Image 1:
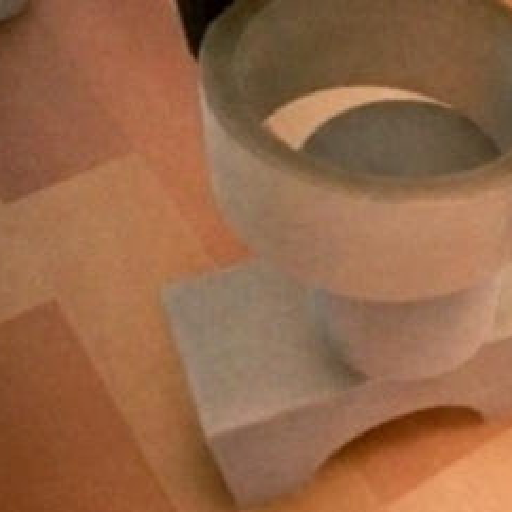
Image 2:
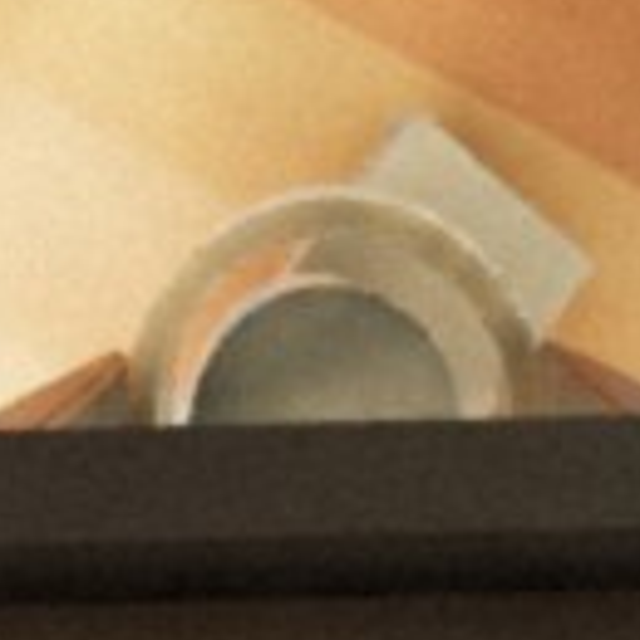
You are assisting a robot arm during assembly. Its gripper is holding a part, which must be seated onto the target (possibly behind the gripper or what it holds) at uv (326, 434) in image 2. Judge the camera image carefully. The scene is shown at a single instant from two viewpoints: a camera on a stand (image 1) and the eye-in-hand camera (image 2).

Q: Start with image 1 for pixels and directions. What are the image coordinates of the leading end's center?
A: (381, 174)
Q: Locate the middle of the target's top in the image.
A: (402, 173)
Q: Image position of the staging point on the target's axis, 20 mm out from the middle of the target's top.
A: (401, 36)
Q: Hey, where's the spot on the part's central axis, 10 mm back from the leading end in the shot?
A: (387, 107)
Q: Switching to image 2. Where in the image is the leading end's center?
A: (334, 390)
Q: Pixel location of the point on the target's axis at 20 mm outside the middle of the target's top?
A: (341, 466)
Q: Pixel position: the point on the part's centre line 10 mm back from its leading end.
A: (334, 412)
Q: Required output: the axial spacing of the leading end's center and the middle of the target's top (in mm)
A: 3.4
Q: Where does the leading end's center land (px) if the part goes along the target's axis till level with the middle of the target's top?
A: (332, 387)
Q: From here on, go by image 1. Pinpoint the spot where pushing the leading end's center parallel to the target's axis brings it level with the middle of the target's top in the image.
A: (382, 193)
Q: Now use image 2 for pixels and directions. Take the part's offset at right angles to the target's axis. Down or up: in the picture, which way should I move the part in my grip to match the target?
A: down
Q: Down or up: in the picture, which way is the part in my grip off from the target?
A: up
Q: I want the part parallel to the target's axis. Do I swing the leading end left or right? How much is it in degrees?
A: 4.2 degrees left
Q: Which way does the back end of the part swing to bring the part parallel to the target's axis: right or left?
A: Right
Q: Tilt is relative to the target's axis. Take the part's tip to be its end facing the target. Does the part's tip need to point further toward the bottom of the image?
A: Yes
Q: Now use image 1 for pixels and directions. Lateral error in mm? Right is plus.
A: -2.7 mm
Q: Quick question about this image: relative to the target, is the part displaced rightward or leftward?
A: It's displaced leftward.
